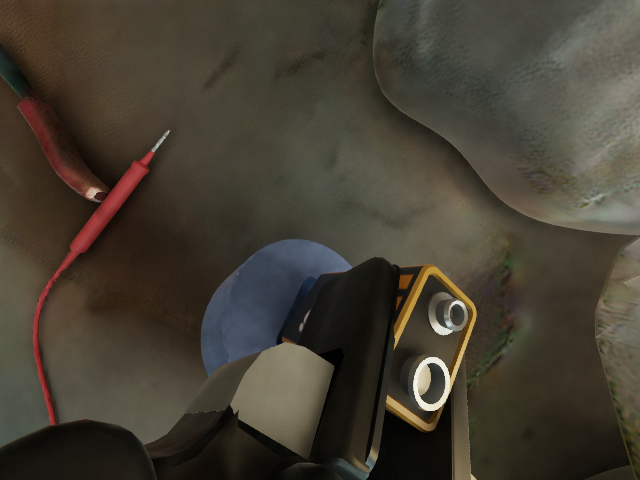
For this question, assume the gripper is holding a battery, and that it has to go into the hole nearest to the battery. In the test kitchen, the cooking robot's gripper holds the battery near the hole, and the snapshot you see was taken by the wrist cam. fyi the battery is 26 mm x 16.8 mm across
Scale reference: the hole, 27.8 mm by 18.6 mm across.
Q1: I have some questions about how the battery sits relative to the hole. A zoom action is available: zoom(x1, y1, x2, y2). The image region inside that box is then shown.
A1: zoom(230, 170, 500, 440)
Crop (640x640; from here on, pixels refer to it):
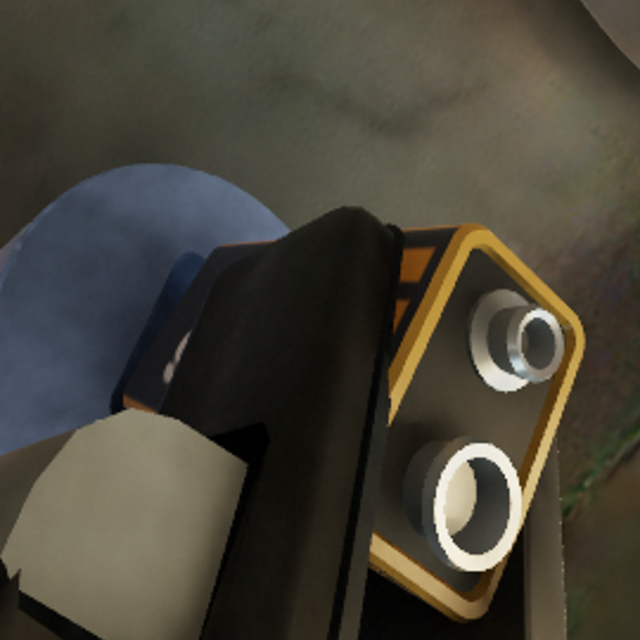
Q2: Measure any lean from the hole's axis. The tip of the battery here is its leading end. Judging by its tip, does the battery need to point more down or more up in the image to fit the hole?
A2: down
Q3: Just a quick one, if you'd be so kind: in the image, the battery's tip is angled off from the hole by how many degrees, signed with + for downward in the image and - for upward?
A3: -13°
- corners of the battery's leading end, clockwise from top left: (219, 235), (303, 304), (210, 471), (111, 403)
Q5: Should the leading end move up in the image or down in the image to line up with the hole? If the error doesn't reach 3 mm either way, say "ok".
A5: ok
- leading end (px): (215, 350)
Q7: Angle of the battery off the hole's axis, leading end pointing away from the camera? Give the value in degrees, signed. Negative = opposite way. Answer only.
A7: 11
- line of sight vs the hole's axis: 34 degrees
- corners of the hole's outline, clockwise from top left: (183, 243), (274, 309), (214, 486), (101, 417)
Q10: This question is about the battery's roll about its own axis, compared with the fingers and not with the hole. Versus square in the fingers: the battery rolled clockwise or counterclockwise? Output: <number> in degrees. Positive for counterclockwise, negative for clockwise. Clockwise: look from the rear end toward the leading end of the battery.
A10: 2
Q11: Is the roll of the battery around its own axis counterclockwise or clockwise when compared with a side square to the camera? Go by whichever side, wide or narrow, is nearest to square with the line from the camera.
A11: clockwise
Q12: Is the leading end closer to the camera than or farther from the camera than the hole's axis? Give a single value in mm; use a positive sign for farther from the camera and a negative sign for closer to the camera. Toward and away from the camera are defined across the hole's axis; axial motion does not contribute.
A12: -0.5
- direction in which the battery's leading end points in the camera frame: [-0.44, 0.14, 0.89]
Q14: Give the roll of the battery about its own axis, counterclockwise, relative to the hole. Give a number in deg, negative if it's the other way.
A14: -2
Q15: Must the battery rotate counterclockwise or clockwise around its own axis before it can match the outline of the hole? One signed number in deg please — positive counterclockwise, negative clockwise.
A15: 2
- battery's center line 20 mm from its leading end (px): (296, 369)
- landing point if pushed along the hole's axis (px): (195, 356)
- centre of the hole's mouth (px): (198, 357)
